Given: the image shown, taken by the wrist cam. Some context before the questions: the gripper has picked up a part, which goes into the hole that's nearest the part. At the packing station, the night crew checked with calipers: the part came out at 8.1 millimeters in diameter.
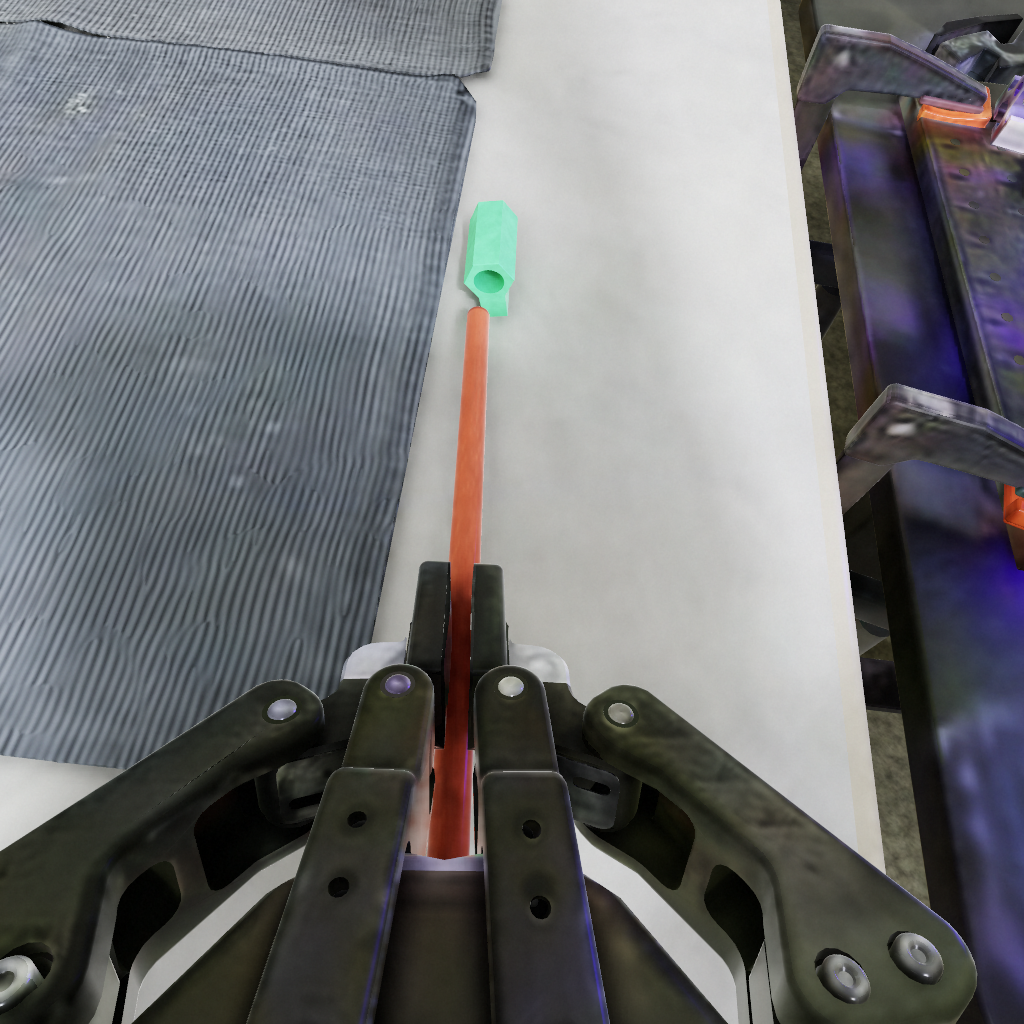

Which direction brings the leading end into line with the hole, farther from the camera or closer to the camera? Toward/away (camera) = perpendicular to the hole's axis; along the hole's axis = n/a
farther
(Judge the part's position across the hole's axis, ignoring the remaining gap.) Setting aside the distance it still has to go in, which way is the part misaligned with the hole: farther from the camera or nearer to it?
Nearer
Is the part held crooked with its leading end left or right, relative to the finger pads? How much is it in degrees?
1 degree right
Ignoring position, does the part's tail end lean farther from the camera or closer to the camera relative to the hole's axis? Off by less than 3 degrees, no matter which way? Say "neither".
closer
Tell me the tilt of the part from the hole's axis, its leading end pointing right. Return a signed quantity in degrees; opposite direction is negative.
-1
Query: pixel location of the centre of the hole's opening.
(488, 281)
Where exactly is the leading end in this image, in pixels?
(478, 315)
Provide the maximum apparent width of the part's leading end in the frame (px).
23
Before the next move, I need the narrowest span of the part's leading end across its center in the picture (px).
19
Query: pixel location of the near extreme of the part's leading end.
(479, 305)
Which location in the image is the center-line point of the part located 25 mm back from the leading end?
(476, 357)
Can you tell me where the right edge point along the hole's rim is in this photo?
(504, 283)
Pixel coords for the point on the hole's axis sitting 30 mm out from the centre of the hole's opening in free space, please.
(484, 342)
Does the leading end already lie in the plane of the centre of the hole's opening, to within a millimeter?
no
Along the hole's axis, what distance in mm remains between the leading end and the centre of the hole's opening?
22.4 mm
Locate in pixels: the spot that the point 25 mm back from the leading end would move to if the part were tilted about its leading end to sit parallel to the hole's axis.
(473, 370)
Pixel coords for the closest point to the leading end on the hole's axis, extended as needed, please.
(485, 326)
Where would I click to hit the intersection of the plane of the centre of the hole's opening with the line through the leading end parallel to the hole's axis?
(482, 270)
